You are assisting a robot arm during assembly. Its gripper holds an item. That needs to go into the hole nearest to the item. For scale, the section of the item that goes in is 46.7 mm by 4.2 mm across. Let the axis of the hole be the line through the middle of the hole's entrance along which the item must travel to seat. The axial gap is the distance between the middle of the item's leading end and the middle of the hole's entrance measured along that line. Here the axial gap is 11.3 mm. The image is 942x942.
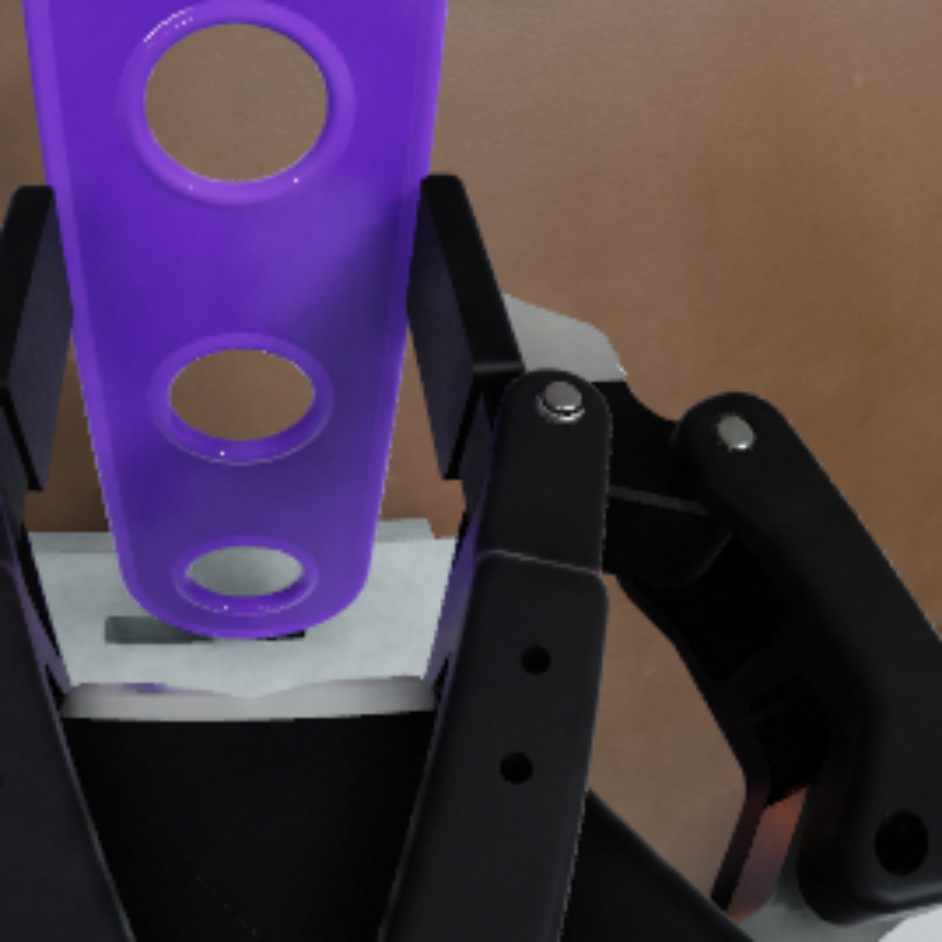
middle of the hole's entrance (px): [204, 628]
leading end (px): [246, 633]
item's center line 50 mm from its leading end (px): [243, 502]
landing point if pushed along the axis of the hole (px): [248, 652]

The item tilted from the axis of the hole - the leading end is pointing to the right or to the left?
left

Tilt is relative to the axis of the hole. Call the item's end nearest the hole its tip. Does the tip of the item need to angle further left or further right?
Further right

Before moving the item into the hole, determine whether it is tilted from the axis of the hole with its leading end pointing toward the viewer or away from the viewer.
toward

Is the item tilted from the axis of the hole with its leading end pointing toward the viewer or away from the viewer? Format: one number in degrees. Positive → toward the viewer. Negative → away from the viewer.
+4.3

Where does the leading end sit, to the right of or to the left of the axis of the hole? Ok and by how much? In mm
right, 9.8 mm

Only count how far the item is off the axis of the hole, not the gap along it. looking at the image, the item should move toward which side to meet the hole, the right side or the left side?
the left side

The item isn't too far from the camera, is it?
No, it isn't.

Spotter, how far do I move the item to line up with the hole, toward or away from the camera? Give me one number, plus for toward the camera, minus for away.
-7.8 mm
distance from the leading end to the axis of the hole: 12.6 mm
